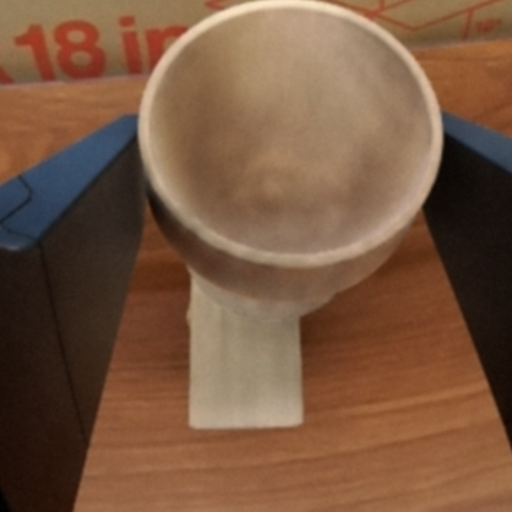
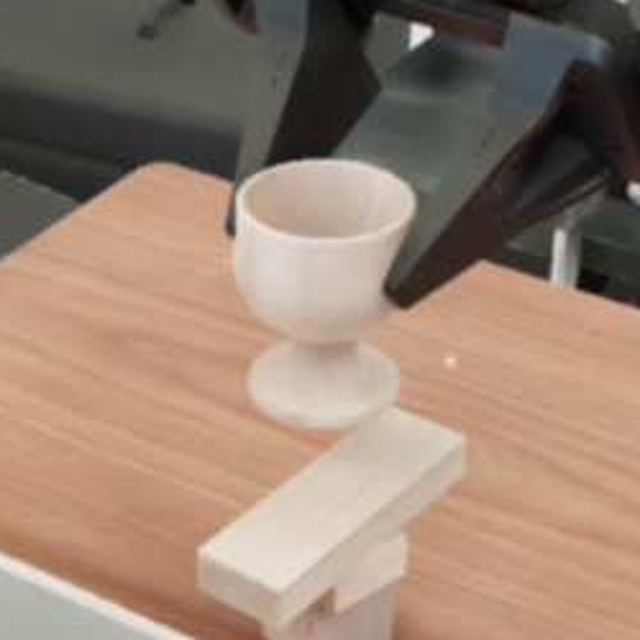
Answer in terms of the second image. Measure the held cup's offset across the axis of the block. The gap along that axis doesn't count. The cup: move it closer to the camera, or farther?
Closer

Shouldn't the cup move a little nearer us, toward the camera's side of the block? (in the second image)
Yes

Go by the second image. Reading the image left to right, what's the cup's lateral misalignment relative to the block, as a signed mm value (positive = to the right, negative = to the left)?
-3.9 mm
